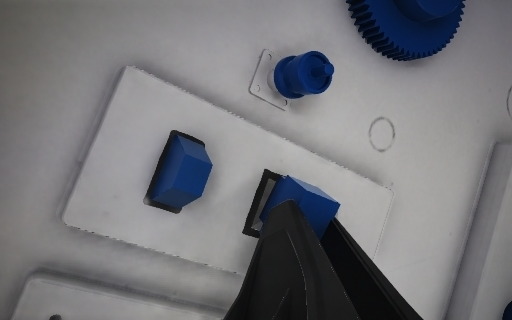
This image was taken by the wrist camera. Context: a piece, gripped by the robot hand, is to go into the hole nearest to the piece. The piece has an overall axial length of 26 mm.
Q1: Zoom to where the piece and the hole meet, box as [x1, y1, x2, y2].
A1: [220, 150, 330, 260]
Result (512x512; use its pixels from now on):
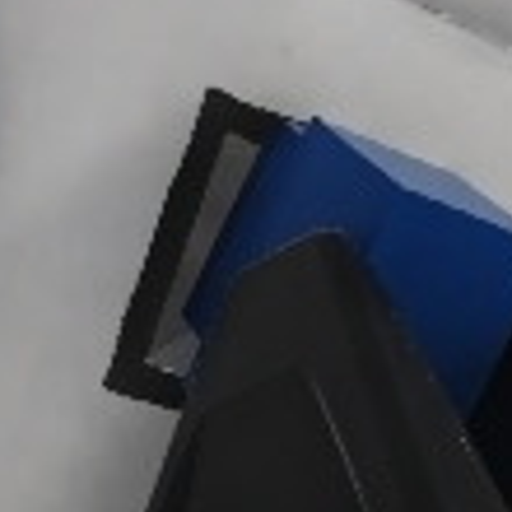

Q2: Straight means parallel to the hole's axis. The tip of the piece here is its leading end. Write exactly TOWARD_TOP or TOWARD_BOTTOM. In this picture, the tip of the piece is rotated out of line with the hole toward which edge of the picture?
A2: TOWARD_TOP

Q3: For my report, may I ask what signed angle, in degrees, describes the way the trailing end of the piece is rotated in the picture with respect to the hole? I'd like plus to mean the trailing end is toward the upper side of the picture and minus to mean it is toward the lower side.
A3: -14°
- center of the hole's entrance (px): [239, 266]
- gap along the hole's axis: 3 mm

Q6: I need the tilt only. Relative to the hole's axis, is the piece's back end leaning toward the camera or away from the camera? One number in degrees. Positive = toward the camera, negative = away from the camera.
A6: 8

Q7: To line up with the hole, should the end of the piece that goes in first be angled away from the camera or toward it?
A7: toward
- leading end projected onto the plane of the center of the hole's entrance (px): [254, 228]
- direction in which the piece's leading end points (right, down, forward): [-0.27, -0.24, 0.93]
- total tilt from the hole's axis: 16 deg
